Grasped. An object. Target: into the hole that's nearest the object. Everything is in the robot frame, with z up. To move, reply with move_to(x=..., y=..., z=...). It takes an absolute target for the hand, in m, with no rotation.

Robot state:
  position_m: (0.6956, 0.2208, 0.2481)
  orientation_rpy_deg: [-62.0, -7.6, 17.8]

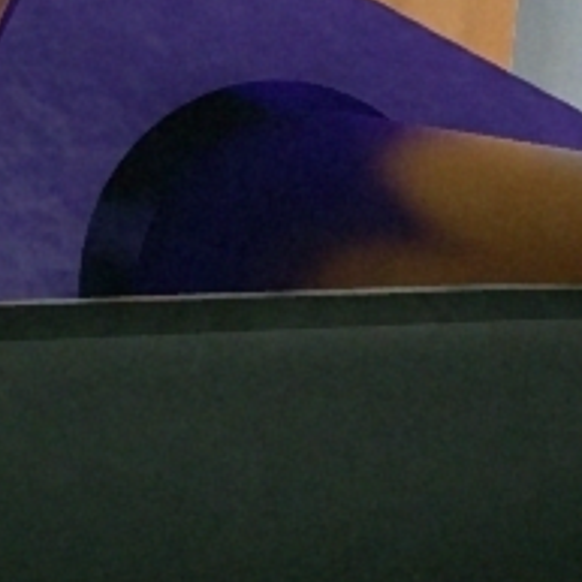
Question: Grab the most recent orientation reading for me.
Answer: [-62.0, -7.6, 17.8]

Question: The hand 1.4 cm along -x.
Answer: move_to(x=0.6816, y=0.2208, z=0.2481)
